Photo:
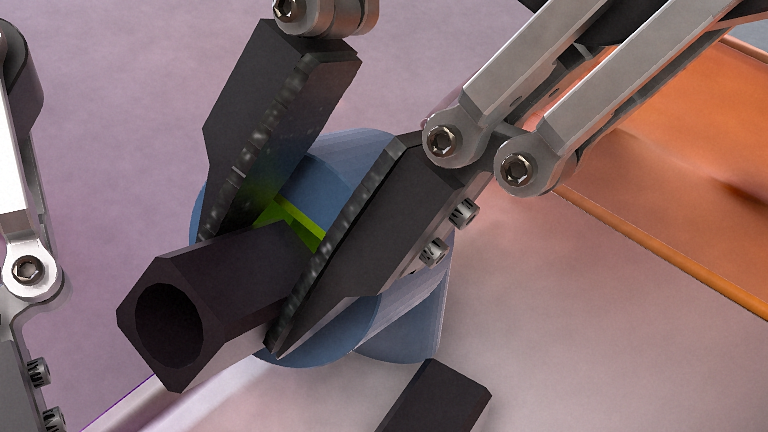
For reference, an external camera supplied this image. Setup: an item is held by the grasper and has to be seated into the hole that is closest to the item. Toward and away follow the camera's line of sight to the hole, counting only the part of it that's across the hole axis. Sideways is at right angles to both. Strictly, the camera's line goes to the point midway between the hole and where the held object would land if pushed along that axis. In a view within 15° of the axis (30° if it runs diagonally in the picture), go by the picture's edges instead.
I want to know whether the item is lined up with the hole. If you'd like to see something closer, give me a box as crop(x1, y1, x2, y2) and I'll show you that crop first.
crop(140, 132, 440, 432)
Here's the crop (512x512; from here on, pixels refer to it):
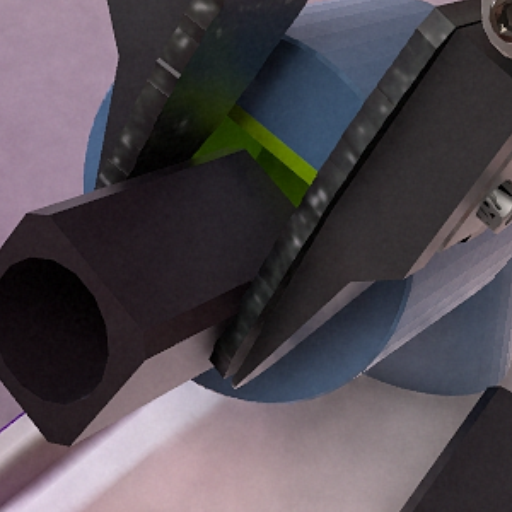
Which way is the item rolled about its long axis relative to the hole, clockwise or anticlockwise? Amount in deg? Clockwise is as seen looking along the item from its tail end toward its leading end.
clockwise, 10°
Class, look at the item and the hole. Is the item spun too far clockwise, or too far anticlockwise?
clockwise
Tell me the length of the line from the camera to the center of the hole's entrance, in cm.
18.8 cm
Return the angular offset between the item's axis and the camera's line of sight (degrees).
38°
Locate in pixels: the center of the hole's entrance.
[237, 218]
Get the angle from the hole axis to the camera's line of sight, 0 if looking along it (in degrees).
36°
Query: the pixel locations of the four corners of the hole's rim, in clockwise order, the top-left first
[213, 104], [337, 207], [260, 330], [145, 228]
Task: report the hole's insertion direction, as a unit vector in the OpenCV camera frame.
[0.44, -0.19, 0.88]
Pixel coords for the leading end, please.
[250, 242]
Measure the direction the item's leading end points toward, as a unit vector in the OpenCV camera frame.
[0.46, -0.19, 0.87]
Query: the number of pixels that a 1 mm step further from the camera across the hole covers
6.0
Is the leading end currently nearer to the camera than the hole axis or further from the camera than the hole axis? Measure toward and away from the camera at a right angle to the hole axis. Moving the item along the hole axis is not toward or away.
nearer
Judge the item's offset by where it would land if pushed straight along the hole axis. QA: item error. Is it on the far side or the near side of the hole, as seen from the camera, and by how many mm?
Near side, 1.5 mm
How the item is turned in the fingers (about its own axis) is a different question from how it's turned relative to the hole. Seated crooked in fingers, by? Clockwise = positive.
+6°
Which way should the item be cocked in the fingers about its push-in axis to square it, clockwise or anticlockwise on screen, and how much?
anticlockwise, 6°
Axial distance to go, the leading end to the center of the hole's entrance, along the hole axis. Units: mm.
1.5 mm
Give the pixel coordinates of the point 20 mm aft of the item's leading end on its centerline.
[156, 283]
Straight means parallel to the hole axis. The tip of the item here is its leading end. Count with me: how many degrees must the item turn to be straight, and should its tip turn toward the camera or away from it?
2 degrees, away from the camera.
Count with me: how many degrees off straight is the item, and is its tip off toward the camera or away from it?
2 degrees, toward the camera.
